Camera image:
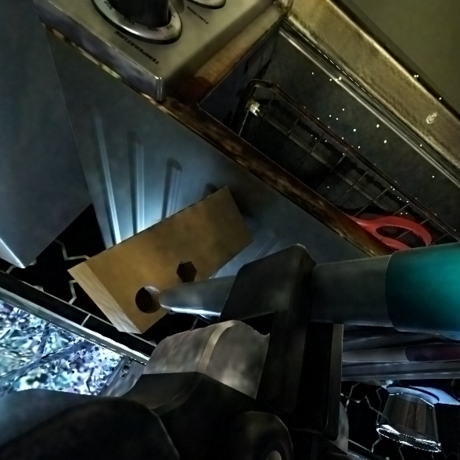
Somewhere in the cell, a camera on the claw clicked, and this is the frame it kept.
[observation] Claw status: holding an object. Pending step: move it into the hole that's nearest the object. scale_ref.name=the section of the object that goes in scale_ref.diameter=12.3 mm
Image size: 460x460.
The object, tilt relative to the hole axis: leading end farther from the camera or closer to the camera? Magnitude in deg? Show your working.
If it were straight, the object would be seen about 28° from end-on
It's seen about 26° from end-on
Its rear end leans 28 - 26 = 2° closer to the camera, so its leading end points farther from the camera
=> farther, 2°
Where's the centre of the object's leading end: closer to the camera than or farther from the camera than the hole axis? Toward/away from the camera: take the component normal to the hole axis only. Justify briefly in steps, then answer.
Leading end at (167, 298), hole at (149, 299)
Gap along the axis ≈ 15.5 mm
Pushed straight in, it lands at (152, 299)
Its miss has a component of 3.1 px farther from the camera
Scale that way ≈ 1.94 px/mm
Offset = 3.1 / 1.94 = 1.6 mm
=> farther
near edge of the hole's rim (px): (135, 301)
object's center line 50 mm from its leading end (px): (237, 296)
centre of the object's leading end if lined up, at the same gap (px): (164, 298)
